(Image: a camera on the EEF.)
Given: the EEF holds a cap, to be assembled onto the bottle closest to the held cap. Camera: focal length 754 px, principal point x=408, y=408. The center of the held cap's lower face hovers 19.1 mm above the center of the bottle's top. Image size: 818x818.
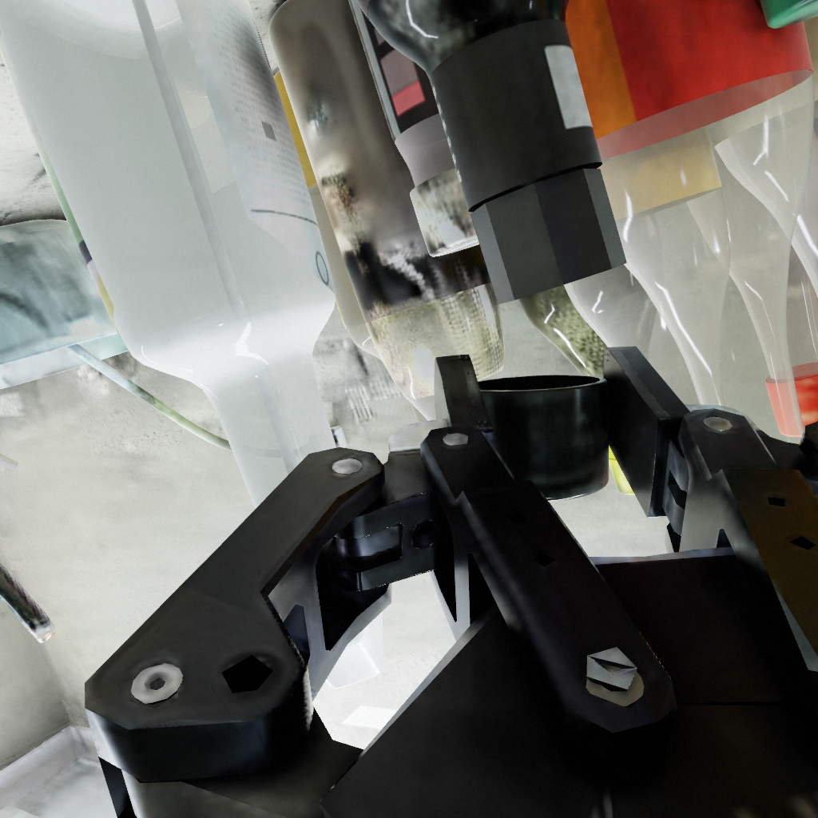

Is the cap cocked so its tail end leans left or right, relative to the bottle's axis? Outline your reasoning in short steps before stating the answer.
Leading end at x=532, y=381
20 mm back along its center line: x=536, y=467
If it were straight, that would be at x=557, y=463
The difference has a component of 21.0 px left
At about 4.36 px/mm, that's 21.0 / 4.36 = 4.8 mm
Its tail end leans asin(4.8 / 20) = 14° that way, so its leading end points right
Answer: left
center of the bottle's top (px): x=561, y=284
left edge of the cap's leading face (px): x=458, y=385
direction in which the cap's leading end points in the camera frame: [-0.07, -0.99, -0.13]
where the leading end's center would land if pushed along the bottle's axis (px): x=507, y=301
